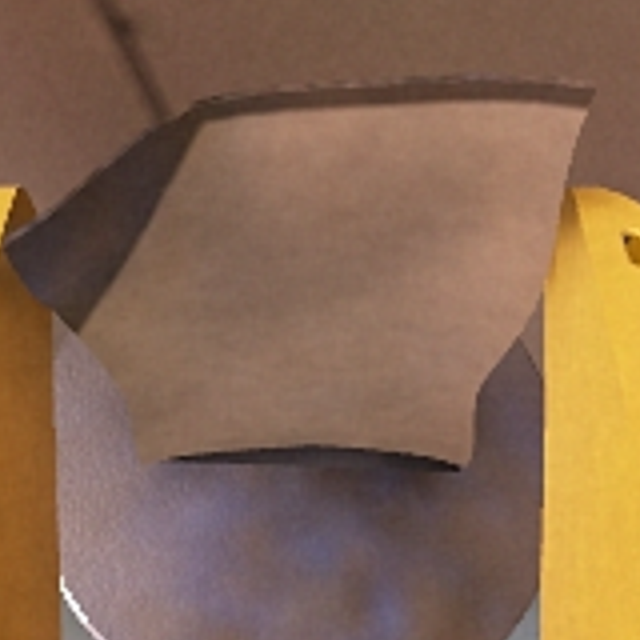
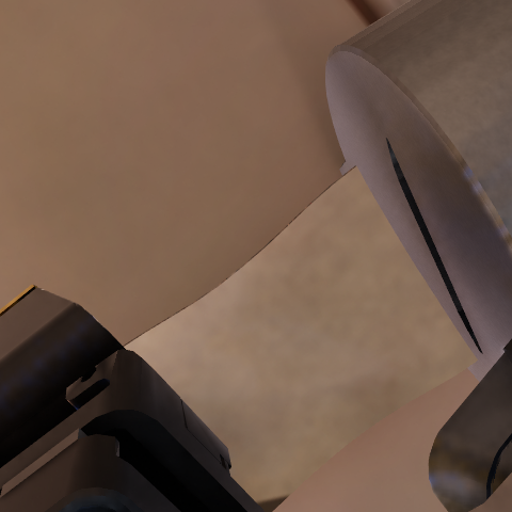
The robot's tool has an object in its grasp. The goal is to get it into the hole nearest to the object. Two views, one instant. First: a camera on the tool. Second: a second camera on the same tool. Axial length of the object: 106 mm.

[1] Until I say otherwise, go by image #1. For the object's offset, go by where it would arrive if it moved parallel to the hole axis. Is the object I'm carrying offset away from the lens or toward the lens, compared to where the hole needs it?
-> It's offset toward the lens.
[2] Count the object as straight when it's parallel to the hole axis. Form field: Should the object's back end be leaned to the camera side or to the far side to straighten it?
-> The back end should be leaned 2.0° to the far side.
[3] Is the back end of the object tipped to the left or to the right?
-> left
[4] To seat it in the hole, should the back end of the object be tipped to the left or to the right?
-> right
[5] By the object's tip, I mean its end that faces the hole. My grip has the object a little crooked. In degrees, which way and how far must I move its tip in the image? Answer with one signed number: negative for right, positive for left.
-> 4.8°
